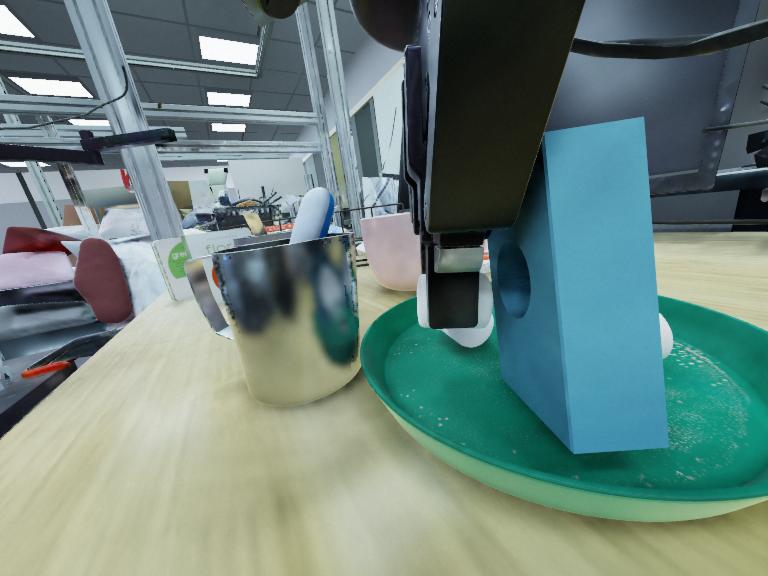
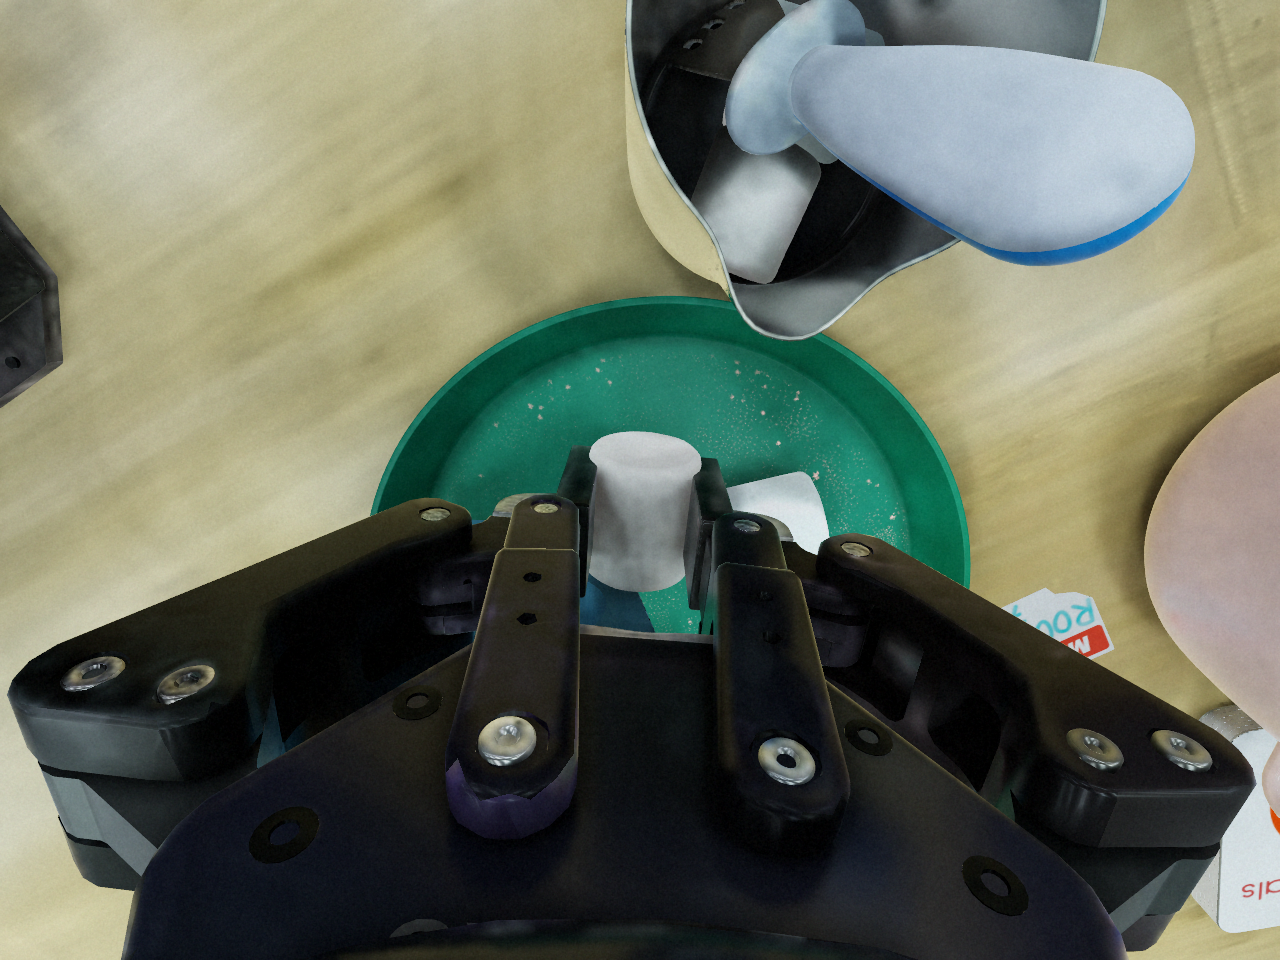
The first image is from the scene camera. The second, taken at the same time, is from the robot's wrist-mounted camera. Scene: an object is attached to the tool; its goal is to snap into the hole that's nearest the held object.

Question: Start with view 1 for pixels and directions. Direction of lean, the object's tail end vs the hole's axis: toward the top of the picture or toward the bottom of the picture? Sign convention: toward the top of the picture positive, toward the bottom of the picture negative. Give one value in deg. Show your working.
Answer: Leading end at (484, 300)
30 mm back along its center line: (423, 300)
If it were straight, that would be at (424, 307)
The difference has a component of 6.7 px toward the top of the picture
At about 1.99 px/mm, that's 6.7 / 1.99 = 3.4 mm
Its tail end leans asin(3.4 / 30) = 7° that way, so its leading end points toward the bottom of the picture
Answer: 7

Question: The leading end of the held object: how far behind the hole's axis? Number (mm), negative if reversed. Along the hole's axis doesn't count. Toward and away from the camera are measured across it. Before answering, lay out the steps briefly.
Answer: View 1: leading end at (484, 300), hole at (511, 279)
View 2: leading end at (635, 564), hole at (540, 601)
Let g be the gap along the axis, d the offset away from view 1's camera, and s the offset downward in view 1
s ≈ 7.8 mm
In view 1 it looks 13.3 mm out along the axis: 0.93 g + 0.36 d - 0.01 s = 13.3
In view 2 it looks 24.0 mm across the axis (right is positive): 0.98 d - 0.19 s = 24.0
Solving: g = 4.3 mm, d = 26.0 mm
Answer: 26.0

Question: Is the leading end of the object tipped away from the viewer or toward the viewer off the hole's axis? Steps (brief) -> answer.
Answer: If it were straight, the object would be seen about 74° from end-on
It's seen about 71° from end-on
Its tail end leans 74 - 71 = 3° toward the viewer, so its leading end points away from the viewer
Answer: Away
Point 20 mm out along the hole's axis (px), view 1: (461, 285)
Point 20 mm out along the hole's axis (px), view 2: (544, 523)
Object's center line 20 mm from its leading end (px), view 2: (641, 495)
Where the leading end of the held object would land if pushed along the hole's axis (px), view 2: (633, 578)
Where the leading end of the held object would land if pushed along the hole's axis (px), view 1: (493, 299)

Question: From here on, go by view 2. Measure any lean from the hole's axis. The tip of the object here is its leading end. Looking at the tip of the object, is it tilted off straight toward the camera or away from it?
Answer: Away

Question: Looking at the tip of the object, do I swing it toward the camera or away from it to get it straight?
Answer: Toward

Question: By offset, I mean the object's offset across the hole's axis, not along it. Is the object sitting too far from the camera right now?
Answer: Yes
